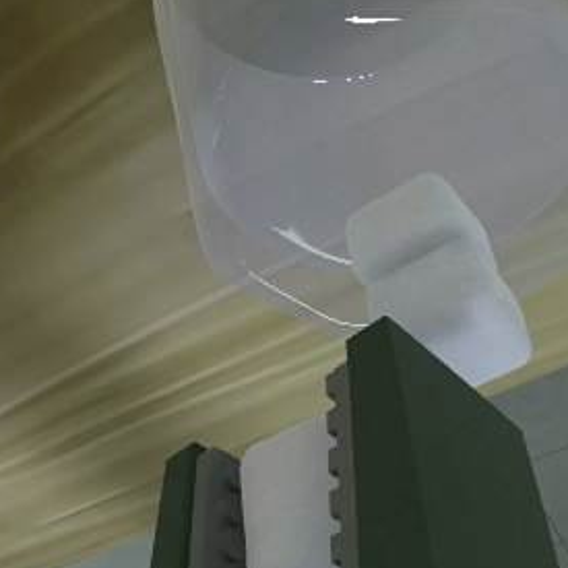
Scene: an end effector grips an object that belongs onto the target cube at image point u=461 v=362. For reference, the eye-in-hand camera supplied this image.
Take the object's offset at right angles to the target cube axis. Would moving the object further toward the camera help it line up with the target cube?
No

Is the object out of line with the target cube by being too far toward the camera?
Yes

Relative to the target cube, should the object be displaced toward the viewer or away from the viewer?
Away from the viewer

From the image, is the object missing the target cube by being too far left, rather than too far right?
Yes
